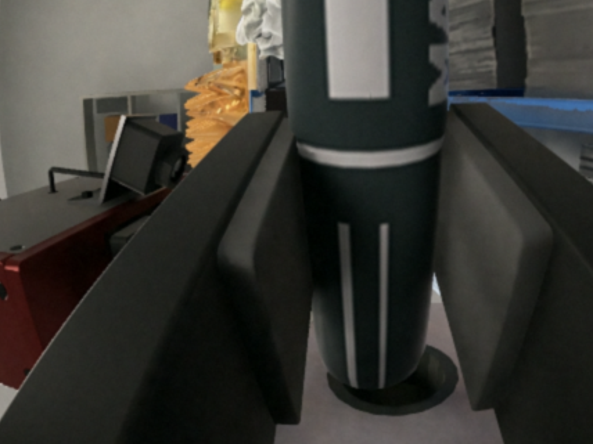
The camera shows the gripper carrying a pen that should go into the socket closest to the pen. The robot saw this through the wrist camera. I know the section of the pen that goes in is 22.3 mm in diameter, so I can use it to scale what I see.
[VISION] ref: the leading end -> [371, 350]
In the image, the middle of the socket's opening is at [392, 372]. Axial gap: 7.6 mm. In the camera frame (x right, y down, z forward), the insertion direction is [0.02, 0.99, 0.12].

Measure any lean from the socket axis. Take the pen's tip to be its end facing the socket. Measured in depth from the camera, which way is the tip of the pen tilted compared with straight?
Away from the camera

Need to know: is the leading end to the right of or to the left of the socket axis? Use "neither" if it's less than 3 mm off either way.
left

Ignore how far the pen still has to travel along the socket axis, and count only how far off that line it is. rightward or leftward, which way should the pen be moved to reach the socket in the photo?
rightward

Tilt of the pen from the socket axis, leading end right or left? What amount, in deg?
0 degrees

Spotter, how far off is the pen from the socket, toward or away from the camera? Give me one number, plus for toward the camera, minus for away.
+2.1 mm

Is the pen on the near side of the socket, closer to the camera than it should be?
Yes

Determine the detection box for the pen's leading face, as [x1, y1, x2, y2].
[320, 317, 421, 390]

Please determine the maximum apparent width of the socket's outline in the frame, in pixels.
105 px

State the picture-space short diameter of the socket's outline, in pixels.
61 px

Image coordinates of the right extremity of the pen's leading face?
[422, 350]

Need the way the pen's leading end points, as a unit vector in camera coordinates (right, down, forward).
[0.03, 0.93, 0.37]

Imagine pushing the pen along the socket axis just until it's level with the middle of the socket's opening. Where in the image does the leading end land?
[371, 378]
